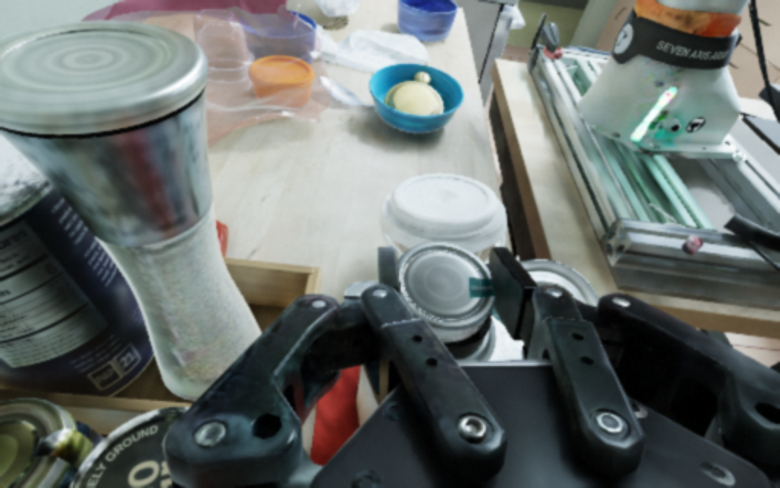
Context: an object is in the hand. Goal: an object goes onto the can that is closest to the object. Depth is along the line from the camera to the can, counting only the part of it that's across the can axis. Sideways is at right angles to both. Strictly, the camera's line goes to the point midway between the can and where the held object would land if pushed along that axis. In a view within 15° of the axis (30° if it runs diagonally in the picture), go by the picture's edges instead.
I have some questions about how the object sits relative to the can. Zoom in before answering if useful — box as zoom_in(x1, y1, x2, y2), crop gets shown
zoom_in(310, 220, 520, 430)
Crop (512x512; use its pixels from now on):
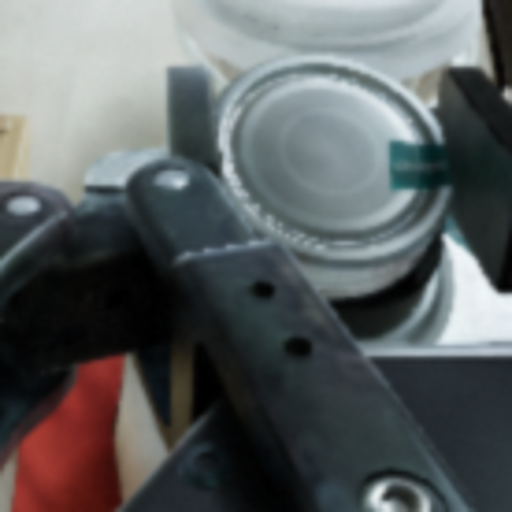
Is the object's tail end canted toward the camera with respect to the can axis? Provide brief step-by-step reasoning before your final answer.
If it were straight, the object would be seen about 38° from end-on
It's seen about 34° from end-on
Its tail end leans 38 - 34 = 4° toward the camera, so its leading end points away from the camera
So: Yes
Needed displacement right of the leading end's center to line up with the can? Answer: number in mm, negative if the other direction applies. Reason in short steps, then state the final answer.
Leading end at (315, 190), can at (340, 212)
Gap along the axis ≈ 3.0 mm
Pushed straight on, it lands at (311, 200)
Its miss has a component of 31.1 px left
Scale that way ≈ 5.64 px/mm
Offset = 31.1 / 5.64 = 5.5 mm
So: 5.5
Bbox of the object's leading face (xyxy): [196, 95, 433, 302]
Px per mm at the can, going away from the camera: 4.5
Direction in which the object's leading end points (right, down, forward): [-0.10, 0.63, 0.77]
